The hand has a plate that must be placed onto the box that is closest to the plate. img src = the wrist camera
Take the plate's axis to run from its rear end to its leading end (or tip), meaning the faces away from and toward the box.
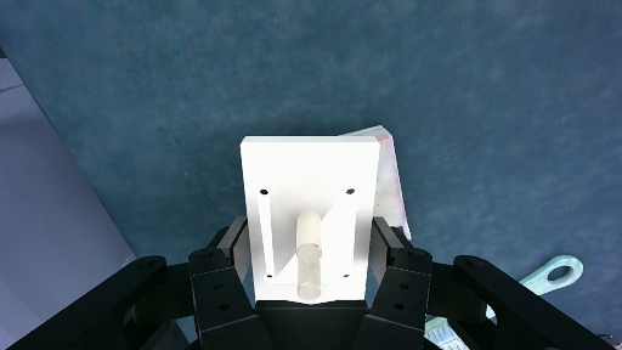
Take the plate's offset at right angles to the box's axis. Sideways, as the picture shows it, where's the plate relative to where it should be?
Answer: Too far left

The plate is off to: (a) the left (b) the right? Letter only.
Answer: a

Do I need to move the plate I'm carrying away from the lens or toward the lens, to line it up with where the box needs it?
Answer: I need to move it away from the lens.

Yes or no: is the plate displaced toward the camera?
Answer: Yes

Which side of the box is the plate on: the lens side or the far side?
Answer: the lens side

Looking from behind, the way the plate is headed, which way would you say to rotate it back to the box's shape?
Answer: Counterclockwise.

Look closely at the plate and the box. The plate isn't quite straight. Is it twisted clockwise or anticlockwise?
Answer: clockwise
